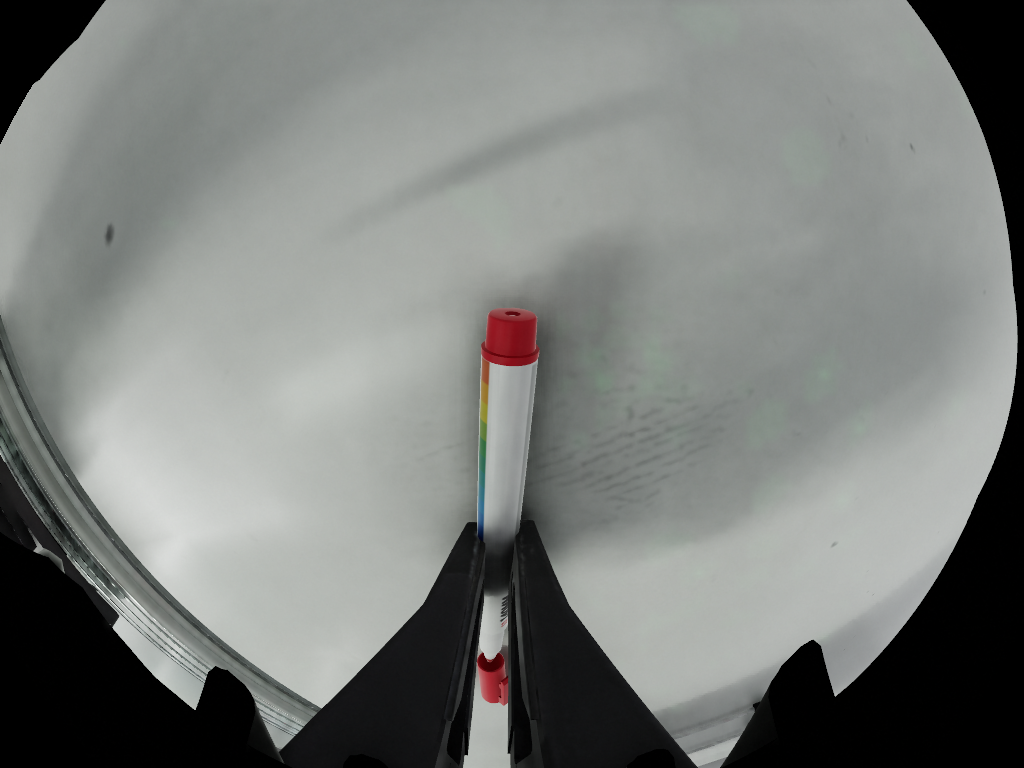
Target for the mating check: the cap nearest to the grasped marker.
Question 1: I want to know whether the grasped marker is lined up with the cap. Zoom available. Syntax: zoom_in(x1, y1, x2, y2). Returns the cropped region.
zoom_in(430, 600, 530, 700)
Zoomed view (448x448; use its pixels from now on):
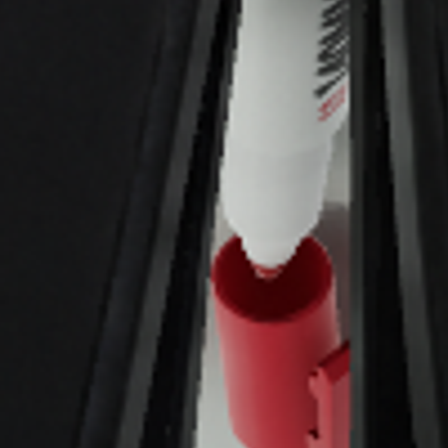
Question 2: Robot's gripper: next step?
Swing the grasped marker's back end 3 degrees left and 2 degrees farther from the camera, pivoting on its leading end. Then push it straight in.
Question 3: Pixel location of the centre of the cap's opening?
(271, 273)
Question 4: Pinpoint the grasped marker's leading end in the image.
(267, 272)
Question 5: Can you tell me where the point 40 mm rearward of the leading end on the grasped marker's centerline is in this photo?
(280, 67)
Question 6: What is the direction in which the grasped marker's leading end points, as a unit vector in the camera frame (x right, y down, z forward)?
[-0.06, 0.89, 0.45]
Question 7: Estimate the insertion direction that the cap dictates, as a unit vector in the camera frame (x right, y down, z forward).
[0.00, 0.91, 0.42]
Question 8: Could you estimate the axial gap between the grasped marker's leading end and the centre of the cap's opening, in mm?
0.9 mm
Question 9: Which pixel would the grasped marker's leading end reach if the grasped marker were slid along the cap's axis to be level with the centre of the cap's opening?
(268, 276)
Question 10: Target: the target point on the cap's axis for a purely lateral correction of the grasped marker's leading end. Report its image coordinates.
(271, 269)
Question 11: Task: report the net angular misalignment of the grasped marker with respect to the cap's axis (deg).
4 degrees
